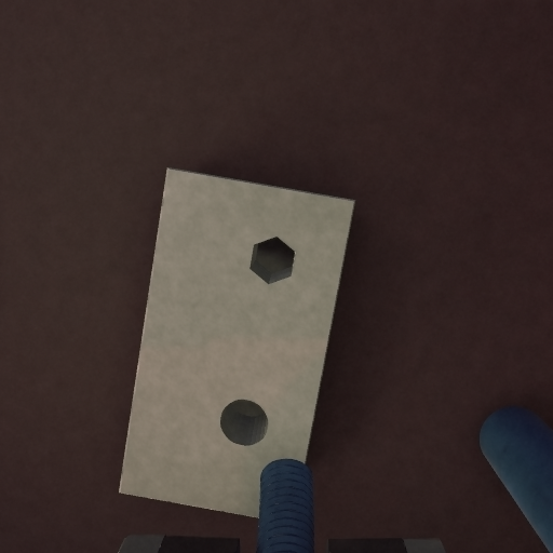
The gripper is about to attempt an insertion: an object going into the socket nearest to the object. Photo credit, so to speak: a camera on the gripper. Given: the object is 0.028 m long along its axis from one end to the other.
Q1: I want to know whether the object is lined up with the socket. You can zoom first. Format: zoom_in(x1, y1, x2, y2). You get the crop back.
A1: zoom_in(160, 293, 420, 553)
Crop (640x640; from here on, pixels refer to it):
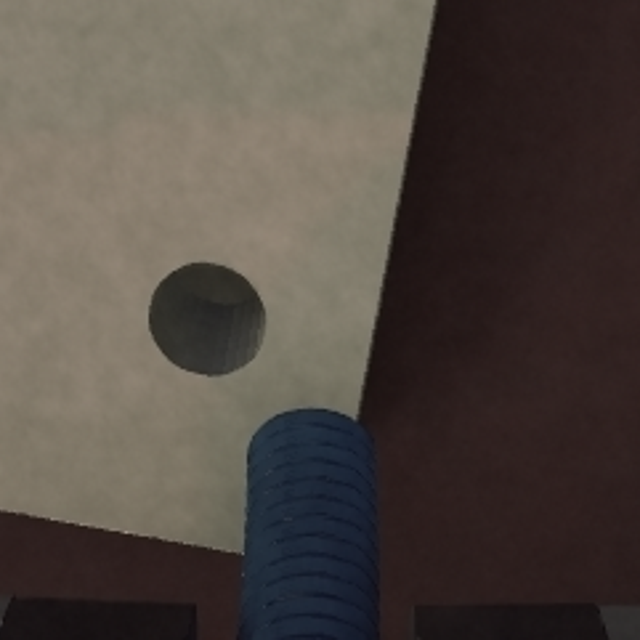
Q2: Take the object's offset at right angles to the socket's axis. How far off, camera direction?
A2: 3.3 mm too close to the camera.
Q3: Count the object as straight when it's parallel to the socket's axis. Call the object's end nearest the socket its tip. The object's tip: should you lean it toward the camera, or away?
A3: away
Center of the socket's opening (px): (207, 319)
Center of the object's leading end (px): (312, 446)
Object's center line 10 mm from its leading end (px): (306, 584)
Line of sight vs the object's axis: 48.3°
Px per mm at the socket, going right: 12.5
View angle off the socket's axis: 20.7°
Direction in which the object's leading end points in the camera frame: [0.05, -0.51, 0.86]
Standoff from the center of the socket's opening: 27.8 mm
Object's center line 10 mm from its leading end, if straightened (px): (309, 524)
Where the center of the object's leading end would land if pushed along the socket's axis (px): (318, 294)
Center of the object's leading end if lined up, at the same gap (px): (170, 477)
